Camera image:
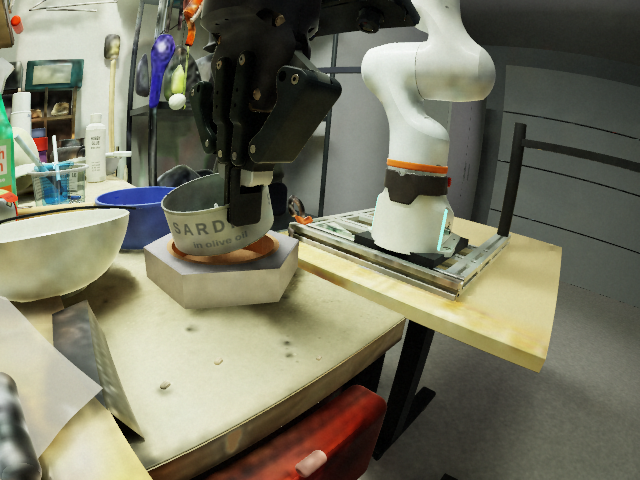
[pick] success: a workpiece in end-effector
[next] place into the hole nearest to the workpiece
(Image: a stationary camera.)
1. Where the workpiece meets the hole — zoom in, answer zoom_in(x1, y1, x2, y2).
zoom_in(150, 170, 320, 340)
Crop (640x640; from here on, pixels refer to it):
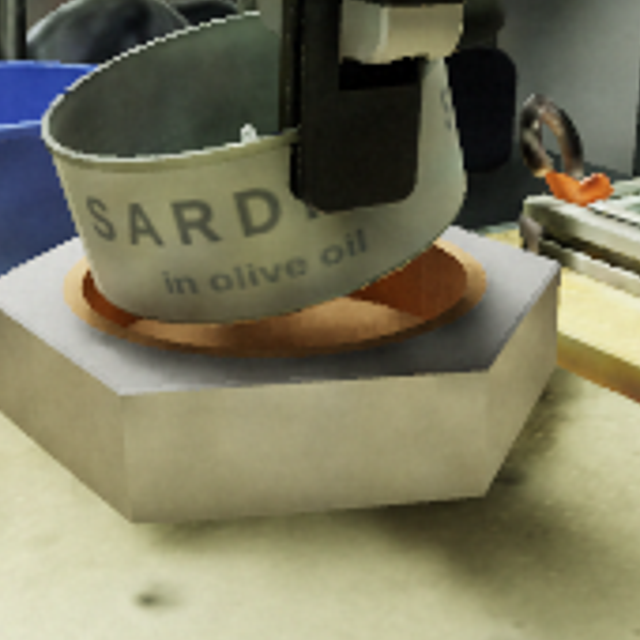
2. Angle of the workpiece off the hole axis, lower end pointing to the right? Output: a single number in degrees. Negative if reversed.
+13
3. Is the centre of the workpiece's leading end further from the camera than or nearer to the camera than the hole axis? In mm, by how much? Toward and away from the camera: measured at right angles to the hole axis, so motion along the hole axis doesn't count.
Unclear from this view: probably between 5 mm nearer and 6 mm further. I'd look again from closer, or from another side.
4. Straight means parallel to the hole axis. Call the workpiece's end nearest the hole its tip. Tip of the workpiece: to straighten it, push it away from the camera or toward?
Toward
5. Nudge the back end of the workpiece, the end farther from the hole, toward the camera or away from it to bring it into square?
Away from it
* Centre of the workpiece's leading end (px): (278, 223)
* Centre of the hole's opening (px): (274, 273)
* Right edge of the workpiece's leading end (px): (464, 183)
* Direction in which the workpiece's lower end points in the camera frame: [0.09, 0.86, 0.49]
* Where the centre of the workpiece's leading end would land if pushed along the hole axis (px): (278, 273)
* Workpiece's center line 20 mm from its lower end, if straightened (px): (278, 130)
